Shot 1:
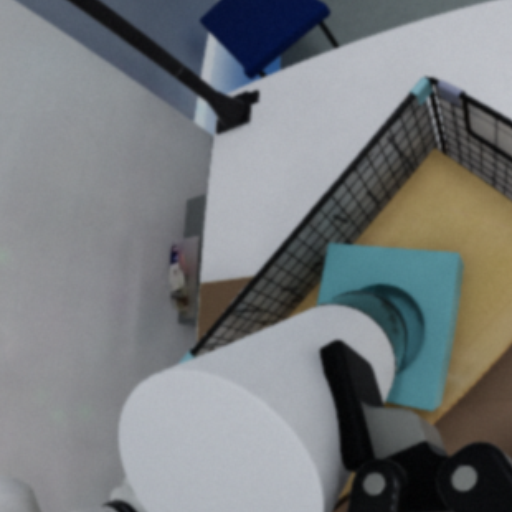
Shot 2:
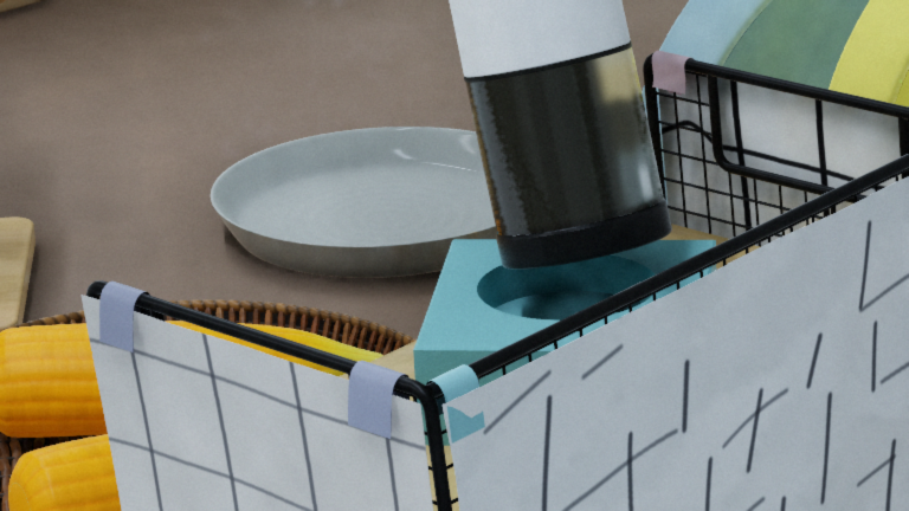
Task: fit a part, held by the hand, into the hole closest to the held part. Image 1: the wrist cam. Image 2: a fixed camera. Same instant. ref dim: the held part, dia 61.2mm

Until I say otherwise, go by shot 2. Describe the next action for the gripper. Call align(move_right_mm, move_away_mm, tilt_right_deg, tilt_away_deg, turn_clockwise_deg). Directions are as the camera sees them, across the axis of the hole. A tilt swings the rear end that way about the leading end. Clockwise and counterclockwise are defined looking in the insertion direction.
align(-7.5, -4.8, 10, -14, 0)
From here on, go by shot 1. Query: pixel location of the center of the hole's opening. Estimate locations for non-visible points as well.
[377, 331]
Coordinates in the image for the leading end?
[360, 336]
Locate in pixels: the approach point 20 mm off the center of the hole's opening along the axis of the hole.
[368, 329]
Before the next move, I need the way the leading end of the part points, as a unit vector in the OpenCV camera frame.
[0.36, 0.05, 0.93]
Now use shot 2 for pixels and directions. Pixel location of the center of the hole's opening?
[567, 285]
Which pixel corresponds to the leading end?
[587, 249]
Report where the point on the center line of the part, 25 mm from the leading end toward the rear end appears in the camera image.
[572, 180]
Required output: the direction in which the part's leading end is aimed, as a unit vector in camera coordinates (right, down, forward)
[0.21, 0.97, 0.11]
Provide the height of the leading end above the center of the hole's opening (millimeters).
11 mm
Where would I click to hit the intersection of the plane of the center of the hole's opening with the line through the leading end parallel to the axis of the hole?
[588, 279]
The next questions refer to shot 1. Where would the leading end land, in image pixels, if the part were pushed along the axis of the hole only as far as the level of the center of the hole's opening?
[366, 337]
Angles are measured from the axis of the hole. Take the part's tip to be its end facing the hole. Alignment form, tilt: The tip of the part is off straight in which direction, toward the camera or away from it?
The tip is off straight by 11.5° away from the camera.
